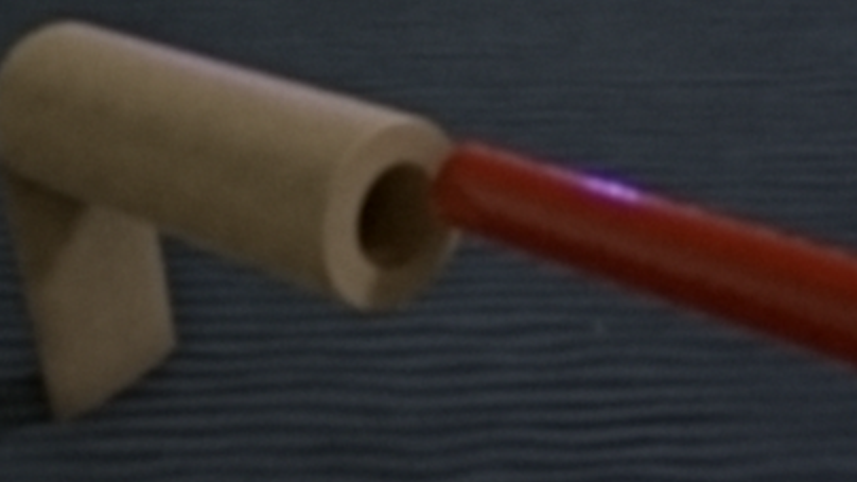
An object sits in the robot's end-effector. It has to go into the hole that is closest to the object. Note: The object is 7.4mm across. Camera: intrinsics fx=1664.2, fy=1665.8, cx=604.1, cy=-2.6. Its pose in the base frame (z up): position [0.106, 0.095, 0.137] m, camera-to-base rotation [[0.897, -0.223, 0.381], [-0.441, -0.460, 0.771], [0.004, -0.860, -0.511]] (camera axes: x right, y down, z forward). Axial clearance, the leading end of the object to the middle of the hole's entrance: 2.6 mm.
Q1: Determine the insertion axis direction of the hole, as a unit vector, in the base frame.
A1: [-0.41, 0.89, -0.20]
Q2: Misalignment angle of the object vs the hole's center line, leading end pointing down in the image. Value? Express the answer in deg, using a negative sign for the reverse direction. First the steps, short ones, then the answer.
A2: Leading end at [461, 186]
30 mm back along its center line: [752, 279]
If it were straight, that would be at [751, 276]
The difference has a component of 2.4 px down in the image
At about 13.79 px/mm, that's 2.4 / 13.79 = 0.2 mm
Its rear end leans asin(0.2 / 30) = 0° that way
Final answer: 0
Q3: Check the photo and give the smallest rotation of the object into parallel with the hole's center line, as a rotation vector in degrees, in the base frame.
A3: [0, 0, 0]
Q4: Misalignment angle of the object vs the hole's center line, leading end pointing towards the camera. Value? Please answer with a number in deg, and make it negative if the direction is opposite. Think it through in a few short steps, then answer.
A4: If it were straight, the object would be seen about 48° from end-on
It's seen about 48° from end-on
Its rear end leans 48 - 48 = 0°
Final answer: 0
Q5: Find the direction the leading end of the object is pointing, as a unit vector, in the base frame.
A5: [-0.41, 0.89, -0.19]
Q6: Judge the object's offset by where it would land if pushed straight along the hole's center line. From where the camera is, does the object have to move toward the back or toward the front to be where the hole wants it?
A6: front
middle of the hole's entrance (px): [397, 215]
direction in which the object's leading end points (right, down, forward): [-0.77, -0.16, 0.62]
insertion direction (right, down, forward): [-0.76, -0.15, 0.63]
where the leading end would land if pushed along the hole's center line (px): [440, 180]
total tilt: 1°
